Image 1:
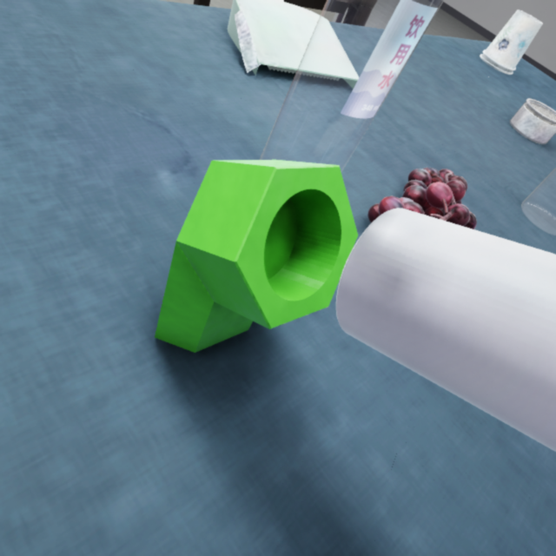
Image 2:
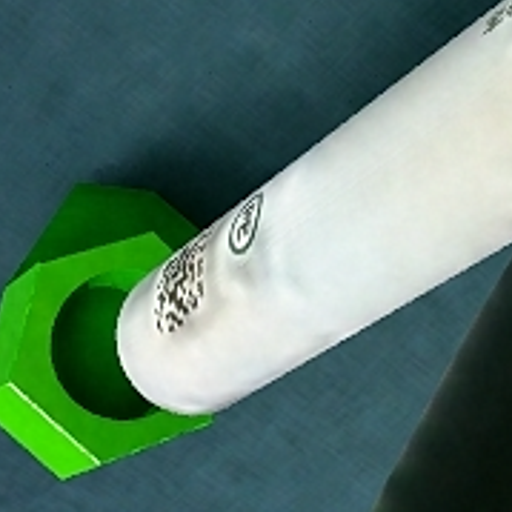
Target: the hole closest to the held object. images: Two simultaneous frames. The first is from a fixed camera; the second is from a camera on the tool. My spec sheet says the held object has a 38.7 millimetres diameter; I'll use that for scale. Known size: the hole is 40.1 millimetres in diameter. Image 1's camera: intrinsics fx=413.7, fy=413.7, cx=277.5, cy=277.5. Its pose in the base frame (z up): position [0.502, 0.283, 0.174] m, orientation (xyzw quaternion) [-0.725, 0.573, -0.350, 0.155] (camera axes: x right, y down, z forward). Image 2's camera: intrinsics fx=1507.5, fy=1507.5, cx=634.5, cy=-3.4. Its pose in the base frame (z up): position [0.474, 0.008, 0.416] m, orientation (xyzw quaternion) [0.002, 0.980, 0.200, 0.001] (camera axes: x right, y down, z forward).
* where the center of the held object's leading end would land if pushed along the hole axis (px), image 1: x=292, y=248
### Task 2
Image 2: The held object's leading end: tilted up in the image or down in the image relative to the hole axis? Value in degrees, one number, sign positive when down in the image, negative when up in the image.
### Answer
4
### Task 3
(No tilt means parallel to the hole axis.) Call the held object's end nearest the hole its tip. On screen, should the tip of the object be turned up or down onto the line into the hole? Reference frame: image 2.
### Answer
up
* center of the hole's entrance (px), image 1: x=306, y=246
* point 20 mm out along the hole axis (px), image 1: x=352, y=259
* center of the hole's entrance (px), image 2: x=127, y=343
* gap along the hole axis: 34.0 mm
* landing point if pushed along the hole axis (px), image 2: x=145, y=361
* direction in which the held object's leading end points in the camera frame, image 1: [-0.70, -0.37, 0.62]
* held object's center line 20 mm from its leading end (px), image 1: x=442, y=301
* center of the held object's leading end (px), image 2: x=190, y=338
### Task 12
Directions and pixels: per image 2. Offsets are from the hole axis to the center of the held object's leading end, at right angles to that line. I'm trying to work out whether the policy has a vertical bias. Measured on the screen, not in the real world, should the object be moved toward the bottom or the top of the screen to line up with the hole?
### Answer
Top
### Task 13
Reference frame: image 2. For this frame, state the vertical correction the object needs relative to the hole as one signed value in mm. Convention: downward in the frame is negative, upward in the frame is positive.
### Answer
+6.5 mm
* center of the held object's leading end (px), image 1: x=377, y=273
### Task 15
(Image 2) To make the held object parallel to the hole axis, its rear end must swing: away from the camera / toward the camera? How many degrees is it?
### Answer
7 degrees toward
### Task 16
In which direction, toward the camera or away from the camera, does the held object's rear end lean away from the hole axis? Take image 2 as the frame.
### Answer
away
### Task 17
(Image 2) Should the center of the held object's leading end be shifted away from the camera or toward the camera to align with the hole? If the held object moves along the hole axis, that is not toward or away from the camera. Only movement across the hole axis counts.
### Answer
toward
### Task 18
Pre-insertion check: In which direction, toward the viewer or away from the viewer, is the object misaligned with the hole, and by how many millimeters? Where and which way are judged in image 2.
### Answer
Away from the viewer, 2.2 mm
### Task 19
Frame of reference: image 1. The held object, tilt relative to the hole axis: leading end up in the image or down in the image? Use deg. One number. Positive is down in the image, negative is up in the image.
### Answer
-7
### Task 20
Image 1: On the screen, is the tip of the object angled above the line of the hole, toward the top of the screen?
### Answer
Yes
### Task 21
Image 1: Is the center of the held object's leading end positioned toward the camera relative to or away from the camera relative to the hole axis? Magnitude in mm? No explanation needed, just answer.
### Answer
6.6 mm toward
